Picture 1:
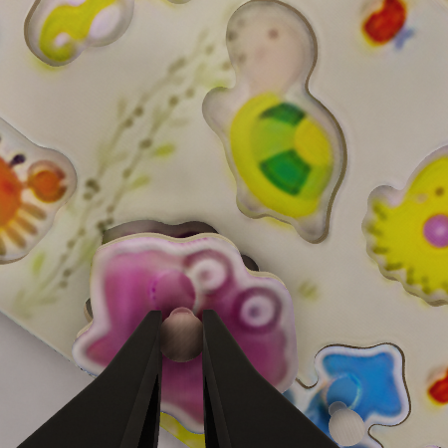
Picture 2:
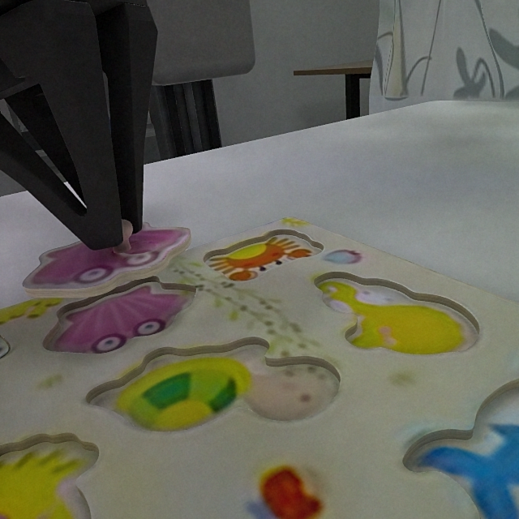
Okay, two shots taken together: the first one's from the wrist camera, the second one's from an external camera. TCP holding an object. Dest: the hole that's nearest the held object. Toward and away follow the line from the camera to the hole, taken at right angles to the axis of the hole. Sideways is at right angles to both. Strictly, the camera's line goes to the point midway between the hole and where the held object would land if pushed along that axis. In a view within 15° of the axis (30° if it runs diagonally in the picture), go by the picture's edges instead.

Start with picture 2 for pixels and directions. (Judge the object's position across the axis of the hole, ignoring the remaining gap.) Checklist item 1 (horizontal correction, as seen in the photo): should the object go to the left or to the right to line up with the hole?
Left
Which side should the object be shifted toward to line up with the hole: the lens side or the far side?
the far side
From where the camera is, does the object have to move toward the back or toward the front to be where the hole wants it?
back
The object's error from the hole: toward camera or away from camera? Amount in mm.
Toward camera, 5.9 mm.
